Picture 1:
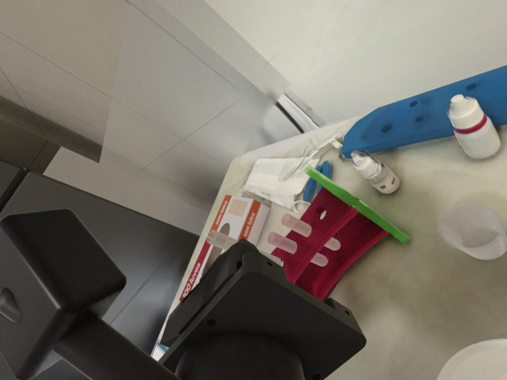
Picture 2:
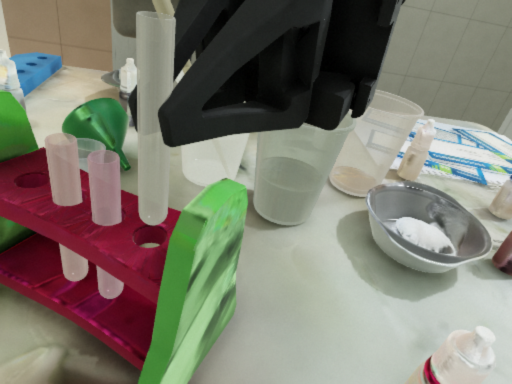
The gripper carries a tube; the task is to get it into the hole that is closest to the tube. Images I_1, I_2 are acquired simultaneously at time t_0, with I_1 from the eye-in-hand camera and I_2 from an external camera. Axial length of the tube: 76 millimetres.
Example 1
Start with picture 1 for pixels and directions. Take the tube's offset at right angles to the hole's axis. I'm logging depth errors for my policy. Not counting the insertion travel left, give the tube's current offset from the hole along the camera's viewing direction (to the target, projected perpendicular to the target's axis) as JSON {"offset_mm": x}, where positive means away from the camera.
{"offset_mm": -5.7}
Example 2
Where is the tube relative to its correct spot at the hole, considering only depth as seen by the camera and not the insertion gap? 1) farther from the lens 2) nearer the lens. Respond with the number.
2
